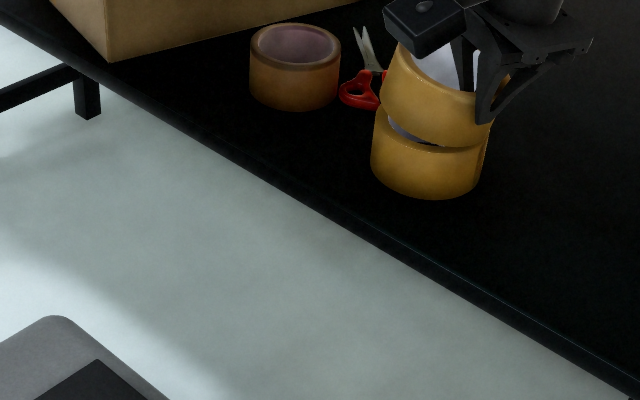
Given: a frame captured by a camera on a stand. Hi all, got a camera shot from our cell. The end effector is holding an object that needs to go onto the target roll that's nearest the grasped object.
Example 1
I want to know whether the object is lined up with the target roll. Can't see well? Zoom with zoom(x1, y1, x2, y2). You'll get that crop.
zoom(350, 30, 530, 210)
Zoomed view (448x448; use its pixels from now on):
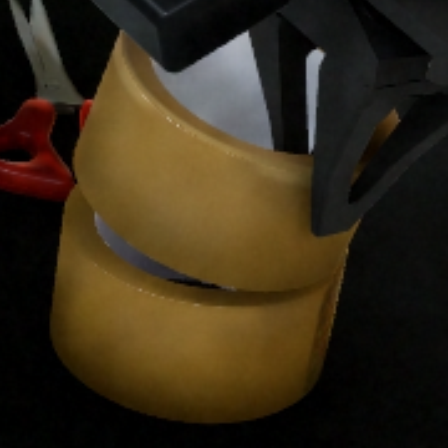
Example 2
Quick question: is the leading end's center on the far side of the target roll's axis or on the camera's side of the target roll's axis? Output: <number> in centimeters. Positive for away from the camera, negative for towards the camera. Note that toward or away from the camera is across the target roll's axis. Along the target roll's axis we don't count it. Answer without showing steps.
-0.05
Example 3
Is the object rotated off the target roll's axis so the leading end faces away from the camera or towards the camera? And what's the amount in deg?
1° away
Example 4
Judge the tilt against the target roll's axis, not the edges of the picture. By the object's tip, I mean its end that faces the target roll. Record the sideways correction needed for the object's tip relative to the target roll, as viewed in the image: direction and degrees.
Right, 12°
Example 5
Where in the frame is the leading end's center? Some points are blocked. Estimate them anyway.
(209, 198)
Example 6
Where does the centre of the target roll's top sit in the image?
(205, 225)
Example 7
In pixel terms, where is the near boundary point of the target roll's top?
(192, 305)
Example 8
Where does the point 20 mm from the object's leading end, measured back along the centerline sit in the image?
(230, 150)
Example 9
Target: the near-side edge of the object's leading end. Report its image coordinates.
(195, 279)
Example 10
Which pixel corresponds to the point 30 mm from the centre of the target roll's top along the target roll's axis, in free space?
(218, 148)
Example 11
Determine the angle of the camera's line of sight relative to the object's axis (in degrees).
58
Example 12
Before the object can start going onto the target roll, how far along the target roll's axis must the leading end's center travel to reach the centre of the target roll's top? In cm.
1.09 cm
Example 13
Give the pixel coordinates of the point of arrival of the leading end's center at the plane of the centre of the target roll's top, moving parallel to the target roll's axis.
(205, 226)
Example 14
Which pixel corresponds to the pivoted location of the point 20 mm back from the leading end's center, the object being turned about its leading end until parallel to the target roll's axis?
(218, 146)
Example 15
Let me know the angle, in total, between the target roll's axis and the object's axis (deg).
12
